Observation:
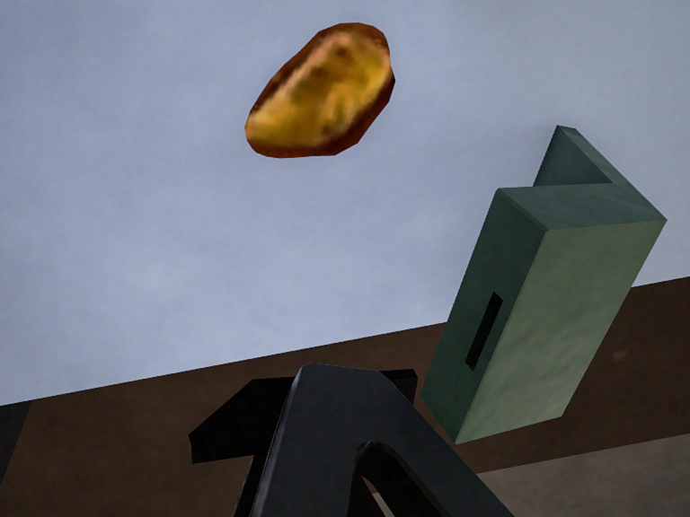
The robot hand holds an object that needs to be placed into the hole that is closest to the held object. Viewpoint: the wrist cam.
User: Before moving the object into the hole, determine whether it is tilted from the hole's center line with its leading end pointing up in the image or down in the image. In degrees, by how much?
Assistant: Down, 1°
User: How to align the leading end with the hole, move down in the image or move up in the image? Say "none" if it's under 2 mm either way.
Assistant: Up
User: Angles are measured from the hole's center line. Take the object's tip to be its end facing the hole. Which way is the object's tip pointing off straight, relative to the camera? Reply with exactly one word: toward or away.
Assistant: toward
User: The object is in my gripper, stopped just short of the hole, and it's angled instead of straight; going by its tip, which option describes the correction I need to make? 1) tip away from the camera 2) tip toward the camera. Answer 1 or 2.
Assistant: 1
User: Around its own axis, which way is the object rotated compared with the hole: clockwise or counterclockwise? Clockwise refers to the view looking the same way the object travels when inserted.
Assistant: Clockwise
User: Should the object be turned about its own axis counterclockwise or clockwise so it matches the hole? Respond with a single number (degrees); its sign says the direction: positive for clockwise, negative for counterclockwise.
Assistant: -8
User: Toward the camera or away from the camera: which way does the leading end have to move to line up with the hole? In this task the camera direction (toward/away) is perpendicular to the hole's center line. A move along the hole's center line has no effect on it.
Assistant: Away
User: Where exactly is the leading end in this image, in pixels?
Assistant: (415, 394)
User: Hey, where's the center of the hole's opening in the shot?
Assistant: (483, 332)
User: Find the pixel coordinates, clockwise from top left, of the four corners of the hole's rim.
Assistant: (493, 290), (503, 300), (473, 371), (464, 361)
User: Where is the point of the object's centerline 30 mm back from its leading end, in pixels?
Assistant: (241, 428)
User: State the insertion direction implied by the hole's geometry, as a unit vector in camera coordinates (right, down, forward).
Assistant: [0.87, -0.08, 0.48]
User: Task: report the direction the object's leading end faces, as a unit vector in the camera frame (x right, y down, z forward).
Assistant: [0.89, -0.08, 0.44]
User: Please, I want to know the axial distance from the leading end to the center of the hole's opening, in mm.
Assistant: 20.2 mm
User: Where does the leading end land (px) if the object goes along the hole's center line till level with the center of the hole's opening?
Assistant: (507, 374)
